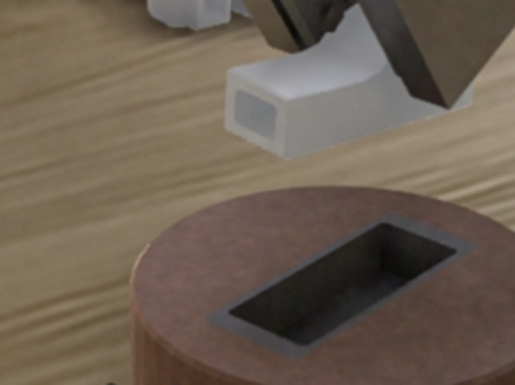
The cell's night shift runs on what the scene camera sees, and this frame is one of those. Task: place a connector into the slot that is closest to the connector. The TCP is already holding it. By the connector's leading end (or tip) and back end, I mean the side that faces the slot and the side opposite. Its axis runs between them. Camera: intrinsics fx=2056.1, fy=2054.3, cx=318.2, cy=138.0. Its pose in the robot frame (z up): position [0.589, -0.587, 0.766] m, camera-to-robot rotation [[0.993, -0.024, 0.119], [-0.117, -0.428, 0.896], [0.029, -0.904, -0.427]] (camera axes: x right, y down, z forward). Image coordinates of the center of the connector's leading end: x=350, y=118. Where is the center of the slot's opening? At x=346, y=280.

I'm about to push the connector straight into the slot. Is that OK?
Not yet. Tilt the connector's back end 2° to the left and 3° nearer to the camera, pivoting on its leading end. Twist it 9° anticlockwise, as seen from its back end. Then push it straight in.
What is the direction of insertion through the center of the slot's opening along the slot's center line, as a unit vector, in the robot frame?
[0.00, 0.00, -1.00]
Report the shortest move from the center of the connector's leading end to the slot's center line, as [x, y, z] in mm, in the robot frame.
[0.3, 0.4, 0.0]
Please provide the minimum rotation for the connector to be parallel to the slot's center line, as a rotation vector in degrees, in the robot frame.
[2, -2, 0]
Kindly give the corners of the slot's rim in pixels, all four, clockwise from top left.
x=225, y=312, x=383, y=221, x=459, y=250, x=304, y=347
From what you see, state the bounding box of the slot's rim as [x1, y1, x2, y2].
[225, 221, 459, 347]
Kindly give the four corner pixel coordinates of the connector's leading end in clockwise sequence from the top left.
x=221, y=130, x=408, y=78, x=474, y=106, x=286, y=162
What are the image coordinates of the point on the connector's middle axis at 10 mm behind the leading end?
x=357, y=27
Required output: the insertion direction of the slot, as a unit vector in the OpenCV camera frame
[-0.03, 0.90, 0.43]
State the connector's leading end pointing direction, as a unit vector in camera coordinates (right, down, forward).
[-0.07, 0.92, 0.38]
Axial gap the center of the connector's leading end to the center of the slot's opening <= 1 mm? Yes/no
no
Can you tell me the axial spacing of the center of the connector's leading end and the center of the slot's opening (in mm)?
19.5
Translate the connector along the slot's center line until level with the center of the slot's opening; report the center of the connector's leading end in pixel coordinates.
x=344, y=282
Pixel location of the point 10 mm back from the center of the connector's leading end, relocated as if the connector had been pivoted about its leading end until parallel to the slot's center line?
x=354, y=28
